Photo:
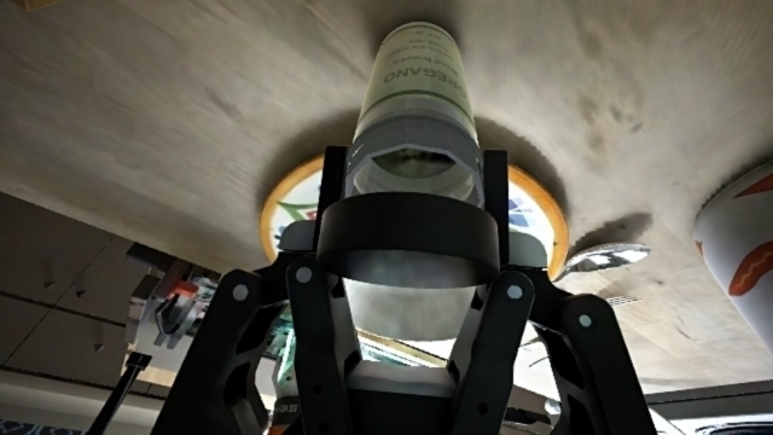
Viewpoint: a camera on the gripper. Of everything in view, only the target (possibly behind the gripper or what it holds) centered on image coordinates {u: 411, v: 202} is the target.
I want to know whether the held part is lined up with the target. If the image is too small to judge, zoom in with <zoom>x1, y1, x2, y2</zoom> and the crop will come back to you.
<zoom>290, 60, 570, 340</zoom>
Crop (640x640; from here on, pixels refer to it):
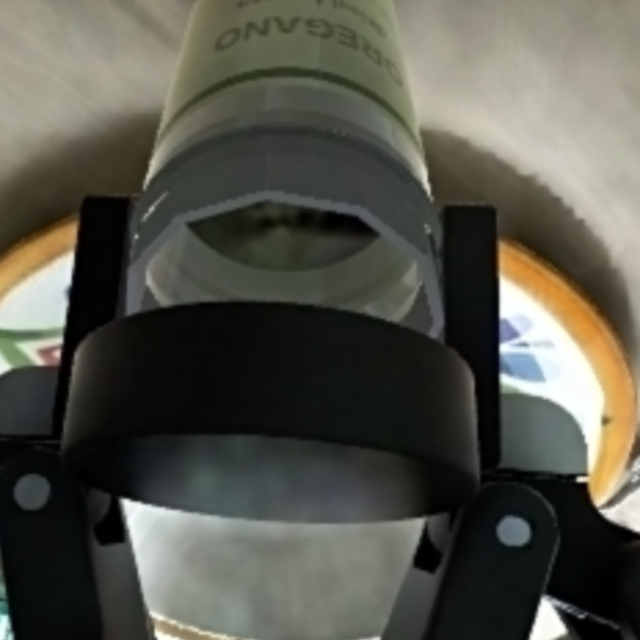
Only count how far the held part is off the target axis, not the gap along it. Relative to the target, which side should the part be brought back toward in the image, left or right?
Right
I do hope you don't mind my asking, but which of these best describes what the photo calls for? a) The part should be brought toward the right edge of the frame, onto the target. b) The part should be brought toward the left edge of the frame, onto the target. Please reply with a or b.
a
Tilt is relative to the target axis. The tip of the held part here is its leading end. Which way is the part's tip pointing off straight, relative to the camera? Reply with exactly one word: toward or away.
toward
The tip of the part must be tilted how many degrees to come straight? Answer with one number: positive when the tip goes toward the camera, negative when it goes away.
-20°
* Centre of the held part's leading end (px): x=269, y=385
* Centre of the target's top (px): x=278, y=326
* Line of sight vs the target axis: 45 degrees
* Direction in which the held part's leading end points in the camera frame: [0.09, -0.92, 0.37]
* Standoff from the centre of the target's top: 10.5 mm
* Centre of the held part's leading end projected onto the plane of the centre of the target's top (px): x=273, y=328
